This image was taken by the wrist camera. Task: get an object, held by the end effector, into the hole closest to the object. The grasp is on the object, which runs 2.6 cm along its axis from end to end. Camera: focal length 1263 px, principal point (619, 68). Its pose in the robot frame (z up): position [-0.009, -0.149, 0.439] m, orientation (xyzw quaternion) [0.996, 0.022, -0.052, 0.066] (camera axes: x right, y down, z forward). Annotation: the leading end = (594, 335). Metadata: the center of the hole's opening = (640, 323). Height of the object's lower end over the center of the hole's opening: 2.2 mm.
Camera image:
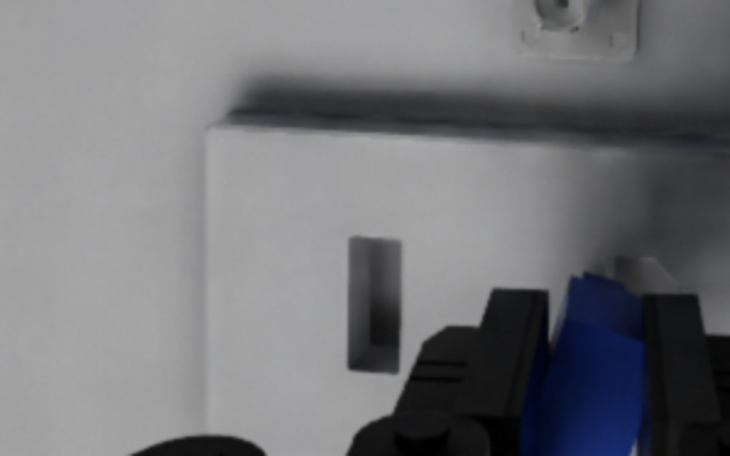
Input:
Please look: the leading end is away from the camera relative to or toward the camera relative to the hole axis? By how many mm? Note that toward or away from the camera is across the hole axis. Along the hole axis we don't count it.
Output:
3 mm away

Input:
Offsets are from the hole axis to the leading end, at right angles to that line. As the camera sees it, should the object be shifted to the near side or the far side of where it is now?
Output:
the near side
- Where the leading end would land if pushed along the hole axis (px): (596, 330)

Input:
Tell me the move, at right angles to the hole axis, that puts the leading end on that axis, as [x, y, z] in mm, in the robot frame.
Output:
[6.0, 1.5, 0.0]
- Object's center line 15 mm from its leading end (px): (591, 378)

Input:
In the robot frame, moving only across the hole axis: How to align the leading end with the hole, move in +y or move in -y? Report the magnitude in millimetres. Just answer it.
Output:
1 mm +y
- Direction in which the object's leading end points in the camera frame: [0.01, -0.14, 0.99]

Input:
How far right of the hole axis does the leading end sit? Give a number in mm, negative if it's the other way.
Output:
-5

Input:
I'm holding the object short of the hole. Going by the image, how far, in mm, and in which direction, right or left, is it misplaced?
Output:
5 mm, left

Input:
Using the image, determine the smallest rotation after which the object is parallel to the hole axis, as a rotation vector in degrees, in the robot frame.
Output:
[-1, -6, 0]
